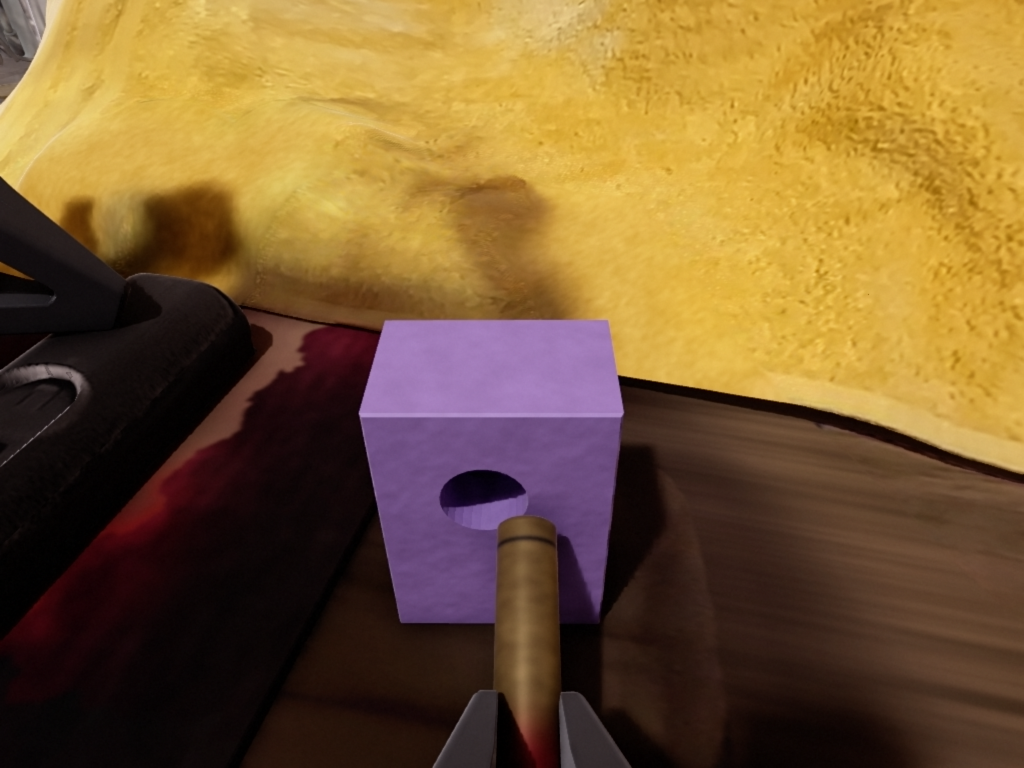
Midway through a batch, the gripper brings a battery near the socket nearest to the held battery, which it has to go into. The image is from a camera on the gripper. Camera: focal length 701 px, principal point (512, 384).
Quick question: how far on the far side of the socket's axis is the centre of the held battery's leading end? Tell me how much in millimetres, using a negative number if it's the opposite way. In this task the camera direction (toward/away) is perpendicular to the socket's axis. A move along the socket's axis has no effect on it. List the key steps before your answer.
Leading end at (526, 520), socket at (483, 500)
Gap along the axis ≈ 2.9 mm
Pushed straight in, it lands at (526, 507)
Its miss has a component of 5.7 px away from the camera
Scale that way ≈ 3.81 px/mm
Offset = 5.7 / 3.81 = 1.5 mm
Answer: 1.5

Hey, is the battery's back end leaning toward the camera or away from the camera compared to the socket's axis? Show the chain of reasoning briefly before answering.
If it were straight, the battery would be seen about 50° from end-on
It's seen about 65° from end-on
Its back end leans 65 - 50 = 15° away from the camera, so its leading end points toward the camera
Answer: away

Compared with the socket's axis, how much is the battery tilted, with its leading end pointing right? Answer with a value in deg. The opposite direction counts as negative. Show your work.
Leading end at (526, 520)
30 mm back along its center line: (527, 706)
If it were straight, that would be at (526, 686)
The difference has a component of 2.7 px right
At about 6.9 px/mm, that's 2.7 / 6.9 = 0.4 mm
Its back end leans asin(0.4 / 30) = 1° that way, so its leading end points left
Answer: -1

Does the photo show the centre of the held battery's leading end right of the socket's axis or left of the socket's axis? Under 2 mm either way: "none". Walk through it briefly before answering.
Leading end at (526, 520), socket at (483, 500)
Gap along the axis ≈ 2.9 mm
Pushed straight in, it lands at (526, 507)
Its miss has a component of 42.9 px right
Scale that way ≈ 5.65 px/mm
Offset = 42.9 / 5.65 = 7.6 mm
Answer: right
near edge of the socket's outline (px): (483, 469)
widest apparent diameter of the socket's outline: 89 px
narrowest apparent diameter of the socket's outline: 60 px
